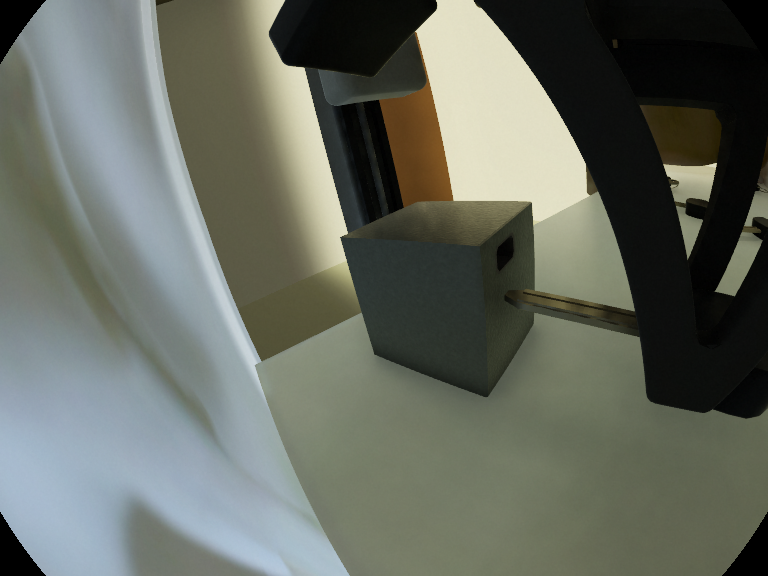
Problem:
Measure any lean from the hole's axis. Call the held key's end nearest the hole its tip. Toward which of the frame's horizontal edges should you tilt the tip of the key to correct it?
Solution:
Toward the bottom edge
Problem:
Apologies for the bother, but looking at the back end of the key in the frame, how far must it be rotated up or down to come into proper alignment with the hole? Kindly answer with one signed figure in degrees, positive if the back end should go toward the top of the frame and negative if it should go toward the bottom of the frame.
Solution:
+1.8°
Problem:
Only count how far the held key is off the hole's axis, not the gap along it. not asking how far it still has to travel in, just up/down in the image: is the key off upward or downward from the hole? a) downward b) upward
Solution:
a
